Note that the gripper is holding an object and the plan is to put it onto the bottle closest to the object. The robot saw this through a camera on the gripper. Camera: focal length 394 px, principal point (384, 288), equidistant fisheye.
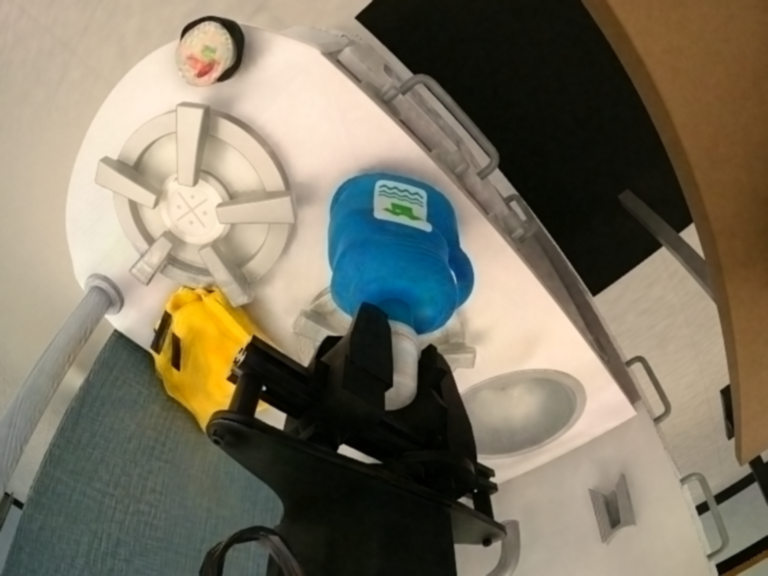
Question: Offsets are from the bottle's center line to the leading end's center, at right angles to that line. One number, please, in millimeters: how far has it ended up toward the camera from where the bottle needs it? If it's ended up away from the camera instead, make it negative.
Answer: -4 mm
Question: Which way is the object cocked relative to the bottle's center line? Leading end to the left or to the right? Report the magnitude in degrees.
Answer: 1 deg left
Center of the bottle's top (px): (393, 334)
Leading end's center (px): (386, 345)
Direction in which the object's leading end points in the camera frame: [-0.02, -0.55, 0.83]
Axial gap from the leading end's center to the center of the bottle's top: 2 mm
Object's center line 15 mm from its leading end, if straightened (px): (386, 375)
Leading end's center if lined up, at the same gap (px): (393, 338)
